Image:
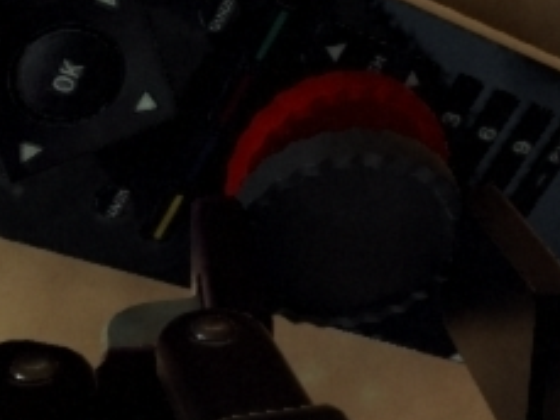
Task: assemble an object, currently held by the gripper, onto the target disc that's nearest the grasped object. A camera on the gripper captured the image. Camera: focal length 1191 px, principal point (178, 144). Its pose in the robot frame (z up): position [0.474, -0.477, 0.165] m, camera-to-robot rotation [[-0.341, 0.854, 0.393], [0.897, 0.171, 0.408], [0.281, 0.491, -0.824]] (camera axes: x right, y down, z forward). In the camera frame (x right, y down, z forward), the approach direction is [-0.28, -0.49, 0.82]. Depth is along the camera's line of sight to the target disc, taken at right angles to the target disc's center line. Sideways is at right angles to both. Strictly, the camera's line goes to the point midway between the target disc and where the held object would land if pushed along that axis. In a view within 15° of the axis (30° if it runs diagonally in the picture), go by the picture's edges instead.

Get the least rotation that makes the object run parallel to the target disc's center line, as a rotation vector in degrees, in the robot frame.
[-9, -13, 0]
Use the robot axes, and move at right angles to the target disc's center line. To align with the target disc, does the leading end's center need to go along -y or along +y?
+y
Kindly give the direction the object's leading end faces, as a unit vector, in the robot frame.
[-0.22, 0.16, -0.96]
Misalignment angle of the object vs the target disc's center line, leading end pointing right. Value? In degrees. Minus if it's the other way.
+16
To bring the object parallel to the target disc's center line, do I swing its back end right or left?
right
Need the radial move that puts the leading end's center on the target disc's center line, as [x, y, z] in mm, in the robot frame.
[-1.7, 2.5, 0.0]
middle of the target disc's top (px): (346, 188)
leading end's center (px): (341, 216)
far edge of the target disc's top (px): (395, 255)
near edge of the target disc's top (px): (291, 114)
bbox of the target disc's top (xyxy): [238, 87, 449, 281]
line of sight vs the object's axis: 44°
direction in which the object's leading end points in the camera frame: [-0.06, -0.63, 0.77]
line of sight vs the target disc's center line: 41°
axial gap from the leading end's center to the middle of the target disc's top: 5.6 mm
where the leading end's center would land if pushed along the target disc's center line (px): (326, 195)
